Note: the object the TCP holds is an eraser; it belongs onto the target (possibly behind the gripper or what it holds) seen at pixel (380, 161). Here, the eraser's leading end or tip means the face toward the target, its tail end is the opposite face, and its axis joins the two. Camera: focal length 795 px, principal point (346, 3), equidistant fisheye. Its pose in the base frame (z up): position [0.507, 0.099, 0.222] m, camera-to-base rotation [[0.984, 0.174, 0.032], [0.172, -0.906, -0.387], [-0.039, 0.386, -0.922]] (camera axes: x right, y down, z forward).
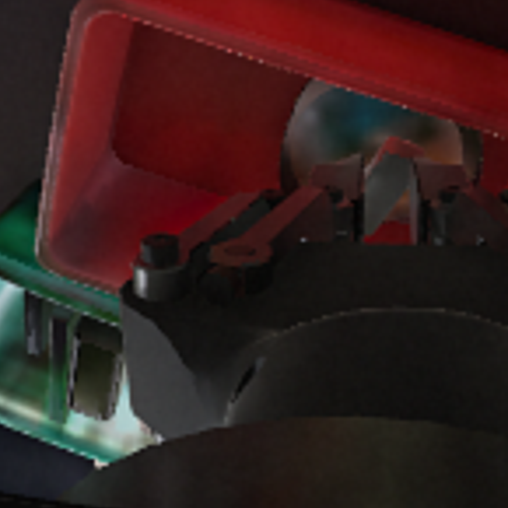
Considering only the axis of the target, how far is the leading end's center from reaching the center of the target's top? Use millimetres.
8.8 mm
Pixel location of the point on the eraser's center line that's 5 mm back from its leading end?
(379, 189)
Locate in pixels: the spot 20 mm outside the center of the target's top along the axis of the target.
(380, 198)
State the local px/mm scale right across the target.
3.2
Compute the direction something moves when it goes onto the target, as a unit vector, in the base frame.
[0.00, 0.00, -1.00]
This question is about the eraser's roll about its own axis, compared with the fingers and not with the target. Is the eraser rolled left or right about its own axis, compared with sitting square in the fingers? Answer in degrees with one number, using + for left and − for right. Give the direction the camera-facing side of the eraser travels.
-27
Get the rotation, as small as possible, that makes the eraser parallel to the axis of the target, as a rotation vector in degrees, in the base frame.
[-8, -1, 0]
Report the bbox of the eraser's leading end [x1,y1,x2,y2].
[337, 131, 426, 219]
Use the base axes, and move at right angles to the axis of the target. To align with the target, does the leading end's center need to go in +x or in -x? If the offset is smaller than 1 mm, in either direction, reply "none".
none
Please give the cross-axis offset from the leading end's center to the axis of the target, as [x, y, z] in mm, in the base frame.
[0.1, 0.3, 0.0]
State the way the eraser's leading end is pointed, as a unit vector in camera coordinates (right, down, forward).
[0.05, -0.51, 0.86]
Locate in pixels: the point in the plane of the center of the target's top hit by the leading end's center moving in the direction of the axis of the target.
(380, 161)
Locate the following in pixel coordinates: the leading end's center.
(380, 177)
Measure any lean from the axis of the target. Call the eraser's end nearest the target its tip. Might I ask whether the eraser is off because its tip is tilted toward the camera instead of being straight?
Yes
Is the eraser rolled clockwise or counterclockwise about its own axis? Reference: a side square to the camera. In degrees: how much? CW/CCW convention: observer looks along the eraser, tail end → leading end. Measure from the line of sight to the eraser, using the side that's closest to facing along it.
27 degrees clockwise
